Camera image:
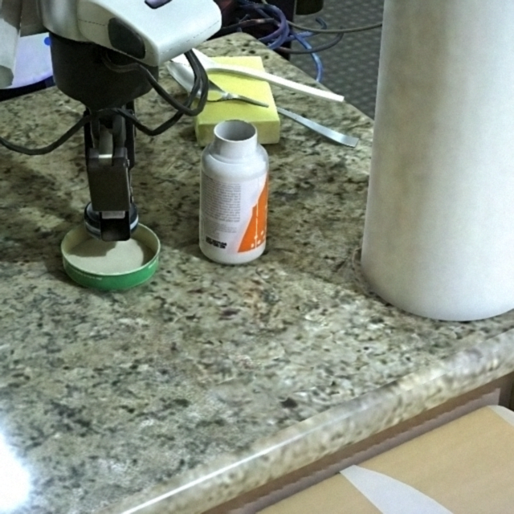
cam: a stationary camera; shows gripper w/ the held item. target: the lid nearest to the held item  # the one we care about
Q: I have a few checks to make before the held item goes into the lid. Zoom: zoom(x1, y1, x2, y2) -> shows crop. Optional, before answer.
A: zoom(30, 110, 210, 290)
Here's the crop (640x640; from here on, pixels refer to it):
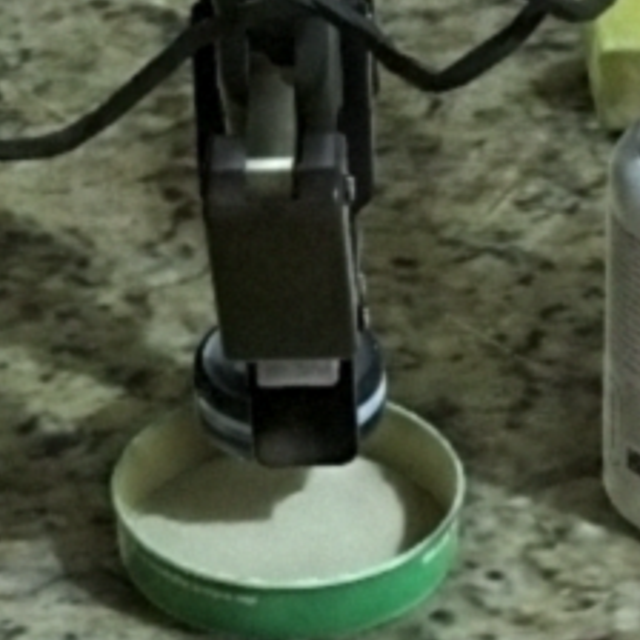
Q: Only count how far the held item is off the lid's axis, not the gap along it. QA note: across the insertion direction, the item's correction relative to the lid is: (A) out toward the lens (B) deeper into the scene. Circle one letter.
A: A
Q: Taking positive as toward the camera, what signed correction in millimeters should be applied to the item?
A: +22.3 mm
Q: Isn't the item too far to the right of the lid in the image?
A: Yes
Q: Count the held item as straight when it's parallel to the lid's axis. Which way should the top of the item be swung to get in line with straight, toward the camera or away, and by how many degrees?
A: Away from the camera, 4°
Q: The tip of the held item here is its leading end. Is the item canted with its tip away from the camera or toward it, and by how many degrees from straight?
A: Tip away from the camera, 4°
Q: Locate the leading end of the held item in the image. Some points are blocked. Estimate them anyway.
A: (291, 408)
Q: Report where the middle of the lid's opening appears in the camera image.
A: (287, 482)
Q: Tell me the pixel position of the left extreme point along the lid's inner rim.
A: (117, 485)
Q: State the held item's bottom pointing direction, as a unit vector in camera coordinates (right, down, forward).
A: [-0.01, 0.78, 0.63]
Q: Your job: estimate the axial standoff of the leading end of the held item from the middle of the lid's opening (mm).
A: 3.7
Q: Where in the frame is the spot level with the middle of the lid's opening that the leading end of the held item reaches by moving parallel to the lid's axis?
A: (291, 422)
